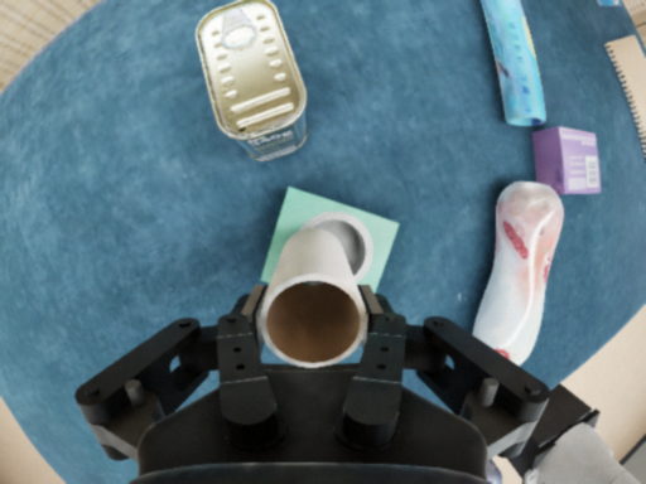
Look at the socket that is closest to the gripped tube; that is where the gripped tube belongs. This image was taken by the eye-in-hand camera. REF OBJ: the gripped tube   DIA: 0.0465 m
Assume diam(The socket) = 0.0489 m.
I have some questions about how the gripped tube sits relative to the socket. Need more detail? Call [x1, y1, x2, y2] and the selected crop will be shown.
[240, 190, 410, 360]
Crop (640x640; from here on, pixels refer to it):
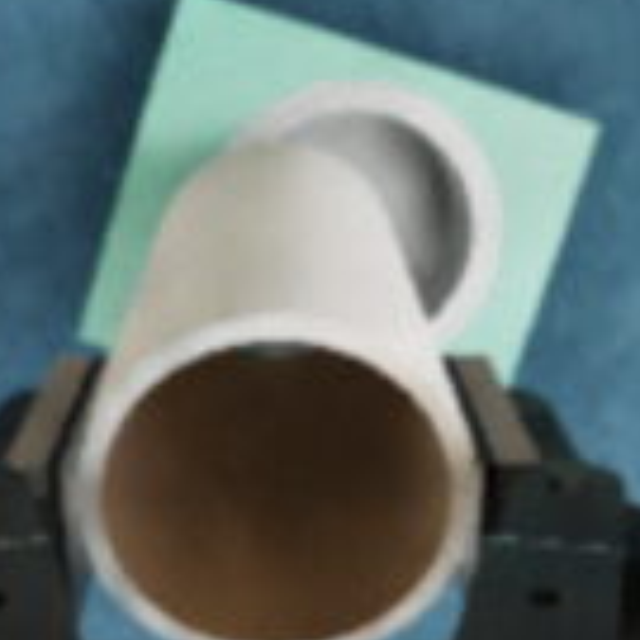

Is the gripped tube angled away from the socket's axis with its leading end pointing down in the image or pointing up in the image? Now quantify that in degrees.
Up, 5 degrees

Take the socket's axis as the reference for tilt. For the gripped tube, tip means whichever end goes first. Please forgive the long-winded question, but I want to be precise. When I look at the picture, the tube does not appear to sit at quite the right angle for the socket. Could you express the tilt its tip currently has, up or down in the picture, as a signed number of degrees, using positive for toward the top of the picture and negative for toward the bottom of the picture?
+5°

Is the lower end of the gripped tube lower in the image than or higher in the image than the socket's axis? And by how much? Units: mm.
Lower, 4 mm

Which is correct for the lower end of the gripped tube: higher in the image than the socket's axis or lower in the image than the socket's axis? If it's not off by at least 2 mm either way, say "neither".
Lower

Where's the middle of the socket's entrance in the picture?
(352, 233)

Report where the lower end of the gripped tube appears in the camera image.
(275, 260)

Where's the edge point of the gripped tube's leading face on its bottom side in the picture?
(275, 372)

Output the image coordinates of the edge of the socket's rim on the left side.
(229, 234)

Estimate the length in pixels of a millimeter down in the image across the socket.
5.0

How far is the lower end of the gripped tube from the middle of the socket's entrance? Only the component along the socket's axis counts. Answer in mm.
Hard to tell when looking along the axis: probably 0 to 15 mm. A side view would help.

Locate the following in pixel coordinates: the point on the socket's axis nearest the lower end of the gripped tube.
(355, 238)

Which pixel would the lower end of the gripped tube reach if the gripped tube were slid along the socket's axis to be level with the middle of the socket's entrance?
(274, 254)

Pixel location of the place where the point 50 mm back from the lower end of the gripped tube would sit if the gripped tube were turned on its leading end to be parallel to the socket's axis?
(283, 327)
